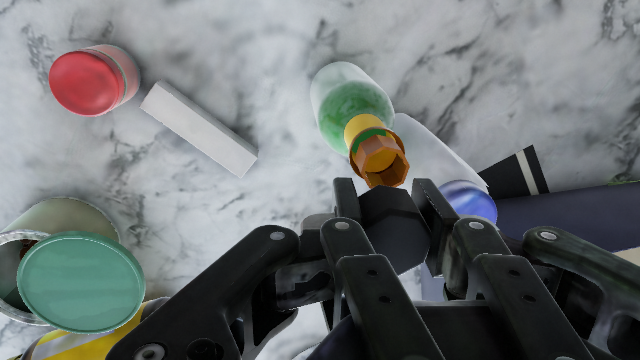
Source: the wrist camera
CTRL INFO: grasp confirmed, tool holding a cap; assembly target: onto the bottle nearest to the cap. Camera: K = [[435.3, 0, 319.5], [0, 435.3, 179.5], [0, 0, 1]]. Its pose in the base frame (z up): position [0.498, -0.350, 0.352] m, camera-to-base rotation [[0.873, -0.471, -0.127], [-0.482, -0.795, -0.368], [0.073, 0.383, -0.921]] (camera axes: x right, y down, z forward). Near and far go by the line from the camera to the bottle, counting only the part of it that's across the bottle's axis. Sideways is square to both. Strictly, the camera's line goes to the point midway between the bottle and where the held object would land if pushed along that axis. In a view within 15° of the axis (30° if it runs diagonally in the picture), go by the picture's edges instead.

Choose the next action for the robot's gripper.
Move the cap 0.94 cm to the right and 0.14 cm toward the viewer. Then push it straight on.

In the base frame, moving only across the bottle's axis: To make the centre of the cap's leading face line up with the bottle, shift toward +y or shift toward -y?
+y

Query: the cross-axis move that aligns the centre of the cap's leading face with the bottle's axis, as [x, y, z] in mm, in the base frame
[9.4, 1.2, 0.0]

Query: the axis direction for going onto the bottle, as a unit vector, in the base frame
[0.00, 0.00, -1.00]
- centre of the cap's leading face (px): (382, 214)
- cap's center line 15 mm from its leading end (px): (390, 235)
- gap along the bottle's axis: 3.22 cm
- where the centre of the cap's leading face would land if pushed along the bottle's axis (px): (367, 181)
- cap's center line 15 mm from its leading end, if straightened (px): (391, 234)
